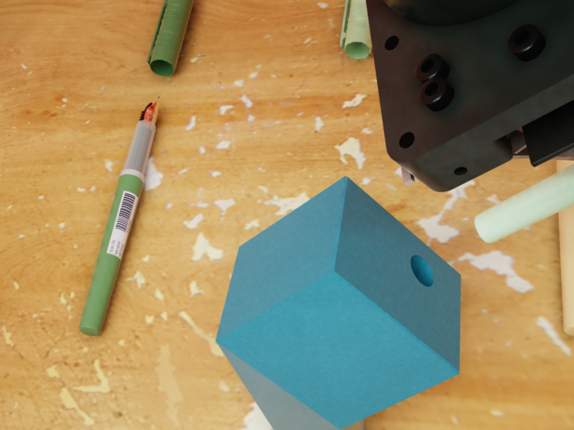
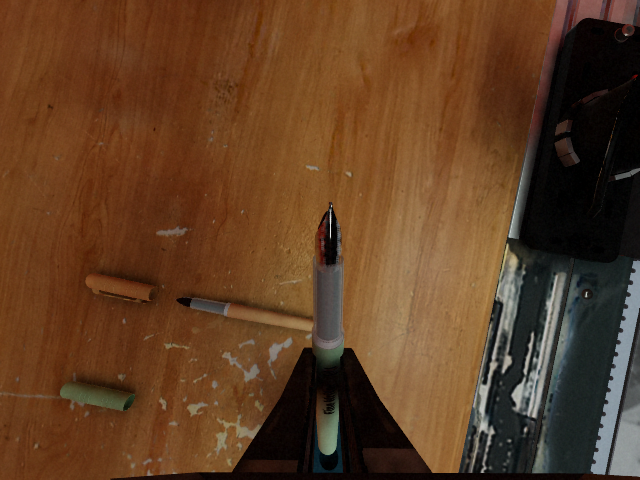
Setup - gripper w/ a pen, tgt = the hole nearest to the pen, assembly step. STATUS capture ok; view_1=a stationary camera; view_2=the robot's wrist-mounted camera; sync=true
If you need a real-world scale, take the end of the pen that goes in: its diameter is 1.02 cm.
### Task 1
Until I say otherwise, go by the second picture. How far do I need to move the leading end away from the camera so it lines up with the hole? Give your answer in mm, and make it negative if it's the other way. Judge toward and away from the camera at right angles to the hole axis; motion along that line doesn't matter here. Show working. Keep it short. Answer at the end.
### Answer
The second picture: leading end at [327, 444], hole at [328, 457]
The first picture: leading end at [481, 230], hole at [422, 270]
Let g be the gap along the axis, d the offset away from the second picture's camera, and s the offset to the right in the second picture
s ≈ -0.8 mm
In the second picture it looks 5.0 mm out along the axis: 0.28 g + 0.96 d + 0.01 s = 5.0
In the first picture it looks 21.3 mm out along the axis: 0.87 g + 0.38 d - 0.3 s = 21.3
Solving: g = 25.1 mm, d = -2.1 mm
So: 2.1
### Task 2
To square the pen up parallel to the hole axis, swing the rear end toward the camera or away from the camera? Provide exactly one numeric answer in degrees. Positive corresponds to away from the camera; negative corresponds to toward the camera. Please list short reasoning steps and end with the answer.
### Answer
If it were straight, the pen would be seen about 18° from end-on
It's seen about 22° from end-on
Its rear end leans 22 - 18 = 4° away from the camera, so its leading end points toward the camera
So: -4
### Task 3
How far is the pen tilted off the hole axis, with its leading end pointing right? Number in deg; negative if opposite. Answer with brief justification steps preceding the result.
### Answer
Leading end at [327, 444]
50 mm back along its center line: [327, 384]
If it were straight, that would be at [327, 394]
The difference has a component of 0.1 px right
At about 2.47 px/mm, that's 0.1 / 2.47 = 0.0 mm
Its rear end leans asin(0.0 / 50) = 0° that way
So: 0
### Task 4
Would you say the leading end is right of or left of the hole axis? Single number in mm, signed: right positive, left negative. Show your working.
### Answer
Leading end at [327, 444], hole at [328, 457]
Gap along the axis ≈ 24.9 mm
Pushed straight in, it lands at [327, 462]
Its miss has a component of 1.5 px left
Scale that way ≈ 1.77 px/mm
Offset = 1.5 / 1.77 = 0.8 mm
So: -0.8
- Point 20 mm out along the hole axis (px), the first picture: [473, 242]
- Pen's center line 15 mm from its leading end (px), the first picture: [525, 208]
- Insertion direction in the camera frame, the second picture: [0.02, 0.85, 0.53]
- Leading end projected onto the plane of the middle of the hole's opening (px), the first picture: [417, 266]
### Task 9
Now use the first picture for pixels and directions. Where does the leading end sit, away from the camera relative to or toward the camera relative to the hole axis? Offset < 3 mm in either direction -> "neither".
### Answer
neither
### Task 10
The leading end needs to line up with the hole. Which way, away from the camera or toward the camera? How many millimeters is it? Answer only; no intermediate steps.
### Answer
Away, 1.0 mm
